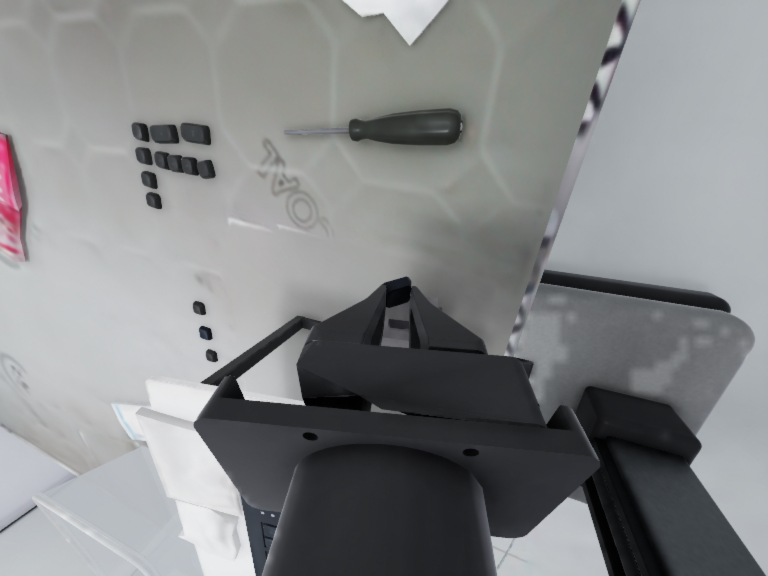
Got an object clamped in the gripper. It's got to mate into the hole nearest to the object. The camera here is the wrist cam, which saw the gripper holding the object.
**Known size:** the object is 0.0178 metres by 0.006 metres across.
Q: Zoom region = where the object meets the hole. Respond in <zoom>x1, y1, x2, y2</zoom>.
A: <zoom>350, 260, 450, 360</zoom>
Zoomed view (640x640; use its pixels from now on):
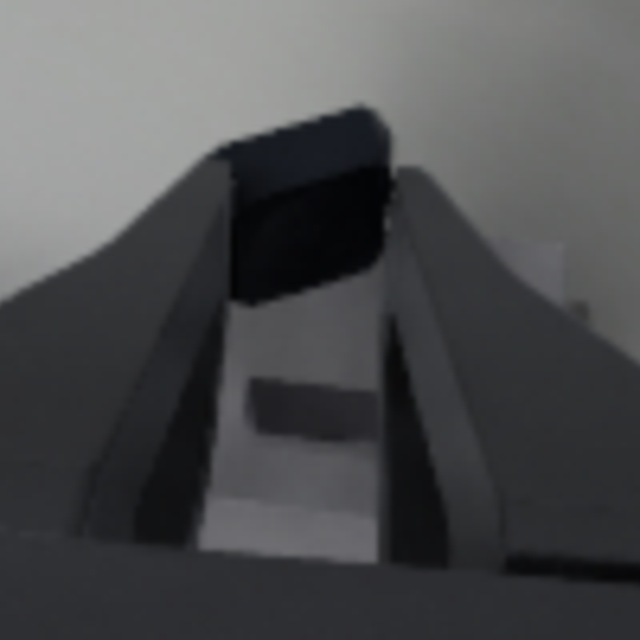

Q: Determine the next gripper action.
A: Swing the object's rear end 5.2° left and 3.8° towards the camera, pivoting on its leading end. Roll it 32.5° clockwise, as seen from its rear end. Shift the object 2 mm right. Then slide it straight in.

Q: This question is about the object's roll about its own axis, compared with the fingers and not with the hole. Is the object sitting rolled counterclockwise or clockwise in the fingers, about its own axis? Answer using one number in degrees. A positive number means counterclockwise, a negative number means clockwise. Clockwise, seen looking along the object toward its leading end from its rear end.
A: +26.6

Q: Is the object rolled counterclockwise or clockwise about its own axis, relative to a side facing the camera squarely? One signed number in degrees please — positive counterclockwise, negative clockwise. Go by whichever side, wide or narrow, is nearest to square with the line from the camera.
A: +26.1
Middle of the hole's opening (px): (325,413)
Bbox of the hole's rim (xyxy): [242, 376, 414, 448]
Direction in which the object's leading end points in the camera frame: [-0.01, 0.66, 0.75]
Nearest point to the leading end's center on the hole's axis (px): (316,274)
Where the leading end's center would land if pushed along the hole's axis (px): (309,414)
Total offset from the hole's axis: 2 mm
